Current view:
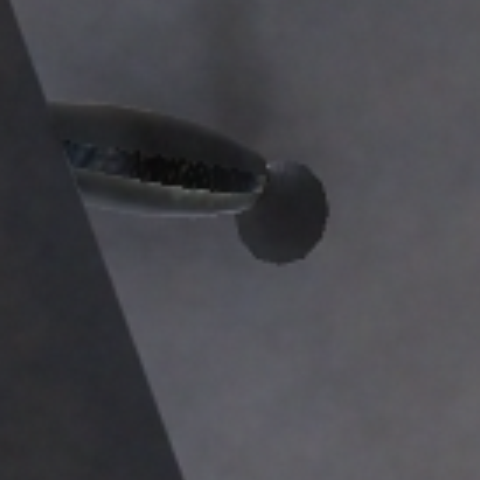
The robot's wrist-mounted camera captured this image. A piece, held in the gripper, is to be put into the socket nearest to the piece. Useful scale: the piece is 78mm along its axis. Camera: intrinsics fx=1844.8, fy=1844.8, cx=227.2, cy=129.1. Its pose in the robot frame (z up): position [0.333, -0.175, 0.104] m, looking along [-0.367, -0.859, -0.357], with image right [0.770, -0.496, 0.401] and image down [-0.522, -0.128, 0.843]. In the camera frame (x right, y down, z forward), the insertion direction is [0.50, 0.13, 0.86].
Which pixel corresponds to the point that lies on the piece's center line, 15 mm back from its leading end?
(132, 158)
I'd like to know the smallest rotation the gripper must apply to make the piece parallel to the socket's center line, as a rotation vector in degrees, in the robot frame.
[-1, 0, 0]
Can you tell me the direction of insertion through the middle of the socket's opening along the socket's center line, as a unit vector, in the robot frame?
[0.00, -1.00, 0.00]
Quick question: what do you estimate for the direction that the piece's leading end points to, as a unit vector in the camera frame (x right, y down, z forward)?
[0.49, 0.11, 0.86]
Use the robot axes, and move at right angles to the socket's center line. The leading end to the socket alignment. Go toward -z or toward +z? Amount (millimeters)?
3.3 mm +z
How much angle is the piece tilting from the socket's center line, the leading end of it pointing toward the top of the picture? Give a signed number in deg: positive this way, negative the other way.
1
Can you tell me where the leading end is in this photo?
(240, 178)
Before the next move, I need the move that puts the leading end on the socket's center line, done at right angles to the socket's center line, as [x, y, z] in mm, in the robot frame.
[1.0, 0.0, 3.3]
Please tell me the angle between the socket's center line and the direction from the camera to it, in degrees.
29
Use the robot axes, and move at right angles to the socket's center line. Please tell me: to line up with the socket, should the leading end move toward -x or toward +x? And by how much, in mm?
1.0 mm +x
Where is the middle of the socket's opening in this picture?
(281, 212)
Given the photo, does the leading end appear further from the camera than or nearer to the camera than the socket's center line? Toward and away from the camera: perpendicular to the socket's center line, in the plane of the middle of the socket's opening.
Further
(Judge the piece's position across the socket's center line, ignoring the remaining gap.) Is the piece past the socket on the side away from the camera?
Yes
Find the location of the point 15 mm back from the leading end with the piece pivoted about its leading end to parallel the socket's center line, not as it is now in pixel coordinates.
(131, 155)
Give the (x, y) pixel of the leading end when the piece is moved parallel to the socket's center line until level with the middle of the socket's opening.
(252, 181)
